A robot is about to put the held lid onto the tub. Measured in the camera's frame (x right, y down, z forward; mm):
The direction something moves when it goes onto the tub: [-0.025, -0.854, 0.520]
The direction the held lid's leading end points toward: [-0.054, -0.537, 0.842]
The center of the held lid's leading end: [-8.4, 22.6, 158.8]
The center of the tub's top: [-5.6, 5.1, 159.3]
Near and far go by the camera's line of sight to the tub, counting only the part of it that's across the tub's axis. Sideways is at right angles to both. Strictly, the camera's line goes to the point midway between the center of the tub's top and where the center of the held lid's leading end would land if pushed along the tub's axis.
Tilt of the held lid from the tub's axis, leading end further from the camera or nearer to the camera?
Further
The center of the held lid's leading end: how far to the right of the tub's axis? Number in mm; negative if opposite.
-2.8
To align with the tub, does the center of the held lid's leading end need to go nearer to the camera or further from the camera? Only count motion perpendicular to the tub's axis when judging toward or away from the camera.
Nearer
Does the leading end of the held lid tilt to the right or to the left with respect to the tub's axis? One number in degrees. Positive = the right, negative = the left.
-1
